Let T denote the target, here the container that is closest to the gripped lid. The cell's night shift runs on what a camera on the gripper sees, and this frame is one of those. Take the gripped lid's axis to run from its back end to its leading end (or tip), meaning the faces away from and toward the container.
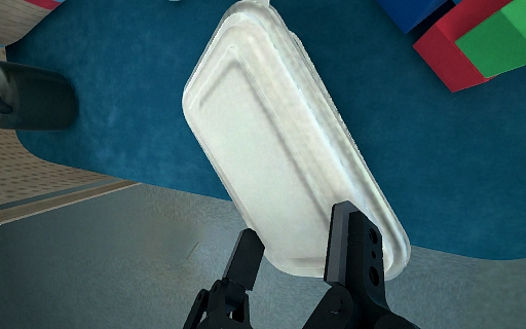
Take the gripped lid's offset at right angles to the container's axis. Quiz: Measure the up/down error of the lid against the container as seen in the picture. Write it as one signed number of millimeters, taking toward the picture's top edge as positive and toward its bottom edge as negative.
-9.5 mm
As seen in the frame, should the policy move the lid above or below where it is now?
Above
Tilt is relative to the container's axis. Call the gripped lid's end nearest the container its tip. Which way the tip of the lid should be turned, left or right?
It should be turned to the left.
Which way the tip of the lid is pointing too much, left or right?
It points too much to the right.
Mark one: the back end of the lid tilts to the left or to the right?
left
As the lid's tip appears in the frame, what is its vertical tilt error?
Tip tilted up
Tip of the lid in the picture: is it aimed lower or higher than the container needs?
higher
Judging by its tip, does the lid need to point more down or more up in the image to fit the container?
down
